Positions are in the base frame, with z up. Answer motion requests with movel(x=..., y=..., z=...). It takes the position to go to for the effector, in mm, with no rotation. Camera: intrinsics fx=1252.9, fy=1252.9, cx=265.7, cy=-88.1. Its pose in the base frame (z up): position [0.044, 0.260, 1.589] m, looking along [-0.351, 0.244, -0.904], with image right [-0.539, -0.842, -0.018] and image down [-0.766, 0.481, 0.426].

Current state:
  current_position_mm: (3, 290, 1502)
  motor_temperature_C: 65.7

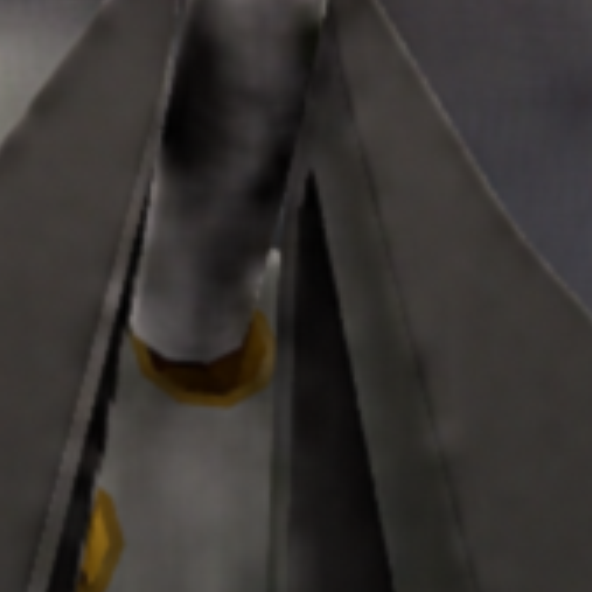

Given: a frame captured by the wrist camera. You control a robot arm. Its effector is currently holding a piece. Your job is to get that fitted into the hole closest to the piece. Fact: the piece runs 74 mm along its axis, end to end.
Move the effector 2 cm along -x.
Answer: movel(x=-17, y=290, z=1502)
